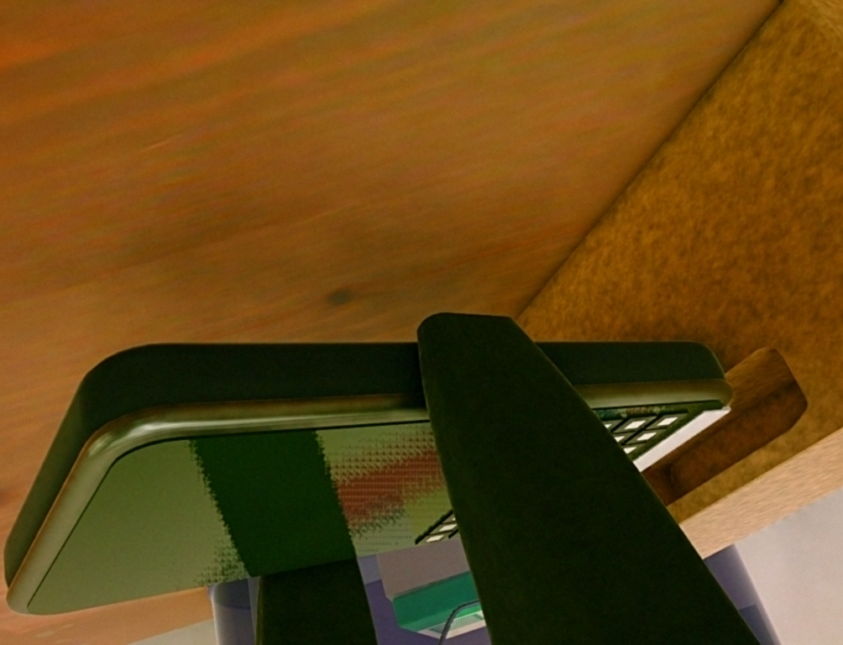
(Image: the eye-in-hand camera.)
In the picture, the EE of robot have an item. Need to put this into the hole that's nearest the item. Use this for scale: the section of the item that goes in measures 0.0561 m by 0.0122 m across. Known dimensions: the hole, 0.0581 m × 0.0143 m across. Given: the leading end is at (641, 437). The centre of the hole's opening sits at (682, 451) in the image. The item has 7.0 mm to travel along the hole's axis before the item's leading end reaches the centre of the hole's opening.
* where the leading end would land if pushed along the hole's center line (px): (668, 434)
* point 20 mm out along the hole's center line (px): (599, 461)
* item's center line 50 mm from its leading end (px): (413, 464)
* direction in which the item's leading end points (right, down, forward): [0.86, -0.01, 0.51]

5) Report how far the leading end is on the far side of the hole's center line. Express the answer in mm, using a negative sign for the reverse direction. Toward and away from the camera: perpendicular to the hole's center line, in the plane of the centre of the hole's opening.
2.9

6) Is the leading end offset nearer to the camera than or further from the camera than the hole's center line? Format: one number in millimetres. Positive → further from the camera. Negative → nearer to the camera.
2.9

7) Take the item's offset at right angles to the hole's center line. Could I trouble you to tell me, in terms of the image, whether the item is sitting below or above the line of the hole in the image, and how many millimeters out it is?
Above, 3.4 mm

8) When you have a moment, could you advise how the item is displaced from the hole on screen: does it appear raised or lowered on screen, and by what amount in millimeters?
Raised, 3.4 mm
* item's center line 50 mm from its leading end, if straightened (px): (404, 461)

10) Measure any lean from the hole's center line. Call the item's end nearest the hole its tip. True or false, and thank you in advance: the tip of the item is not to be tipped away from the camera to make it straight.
True

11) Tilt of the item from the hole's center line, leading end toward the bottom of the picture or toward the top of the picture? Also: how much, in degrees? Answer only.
up, 0.7 deg

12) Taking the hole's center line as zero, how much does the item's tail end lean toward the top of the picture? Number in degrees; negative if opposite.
-0.7
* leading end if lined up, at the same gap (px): (654, 454)
